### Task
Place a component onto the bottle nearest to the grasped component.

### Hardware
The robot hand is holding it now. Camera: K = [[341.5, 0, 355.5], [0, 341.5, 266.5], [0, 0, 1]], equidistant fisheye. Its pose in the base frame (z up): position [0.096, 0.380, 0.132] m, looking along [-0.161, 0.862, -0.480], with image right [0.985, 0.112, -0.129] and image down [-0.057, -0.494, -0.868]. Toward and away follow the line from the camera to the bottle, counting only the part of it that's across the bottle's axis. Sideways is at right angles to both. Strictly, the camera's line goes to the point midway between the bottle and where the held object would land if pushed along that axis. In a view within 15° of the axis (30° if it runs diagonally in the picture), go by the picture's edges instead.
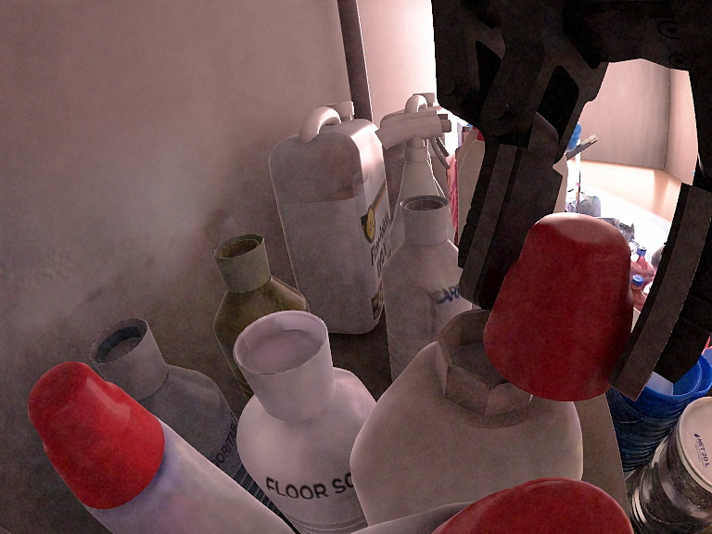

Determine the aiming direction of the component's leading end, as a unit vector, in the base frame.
[0.00, 0.01, -1.00]

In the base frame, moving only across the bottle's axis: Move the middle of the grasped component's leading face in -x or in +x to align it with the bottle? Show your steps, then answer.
Move right ≈ -14.7 mm, along [0.91, -0.42, 0.00]
Move away from the camera ≈ 0.0 mm, along [0.42, 0.91, 0.00]
x: -14.7 × 0.91 + 0.0 × 0.42 = -13.4 mm
=> -x

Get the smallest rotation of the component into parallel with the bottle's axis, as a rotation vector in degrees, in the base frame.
[-1, 0, 0]

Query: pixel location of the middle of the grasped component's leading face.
[555, 343]

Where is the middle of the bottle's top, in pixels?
[494, 340]

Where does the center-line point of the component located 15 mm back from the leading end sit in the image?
[570, 289]

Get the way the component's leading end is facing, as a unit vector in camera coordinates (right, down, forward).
[0.13, 0.86, 0.49]

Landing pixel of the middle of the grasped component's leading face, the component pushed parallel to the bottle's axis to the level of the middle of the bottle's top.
[553, 353]
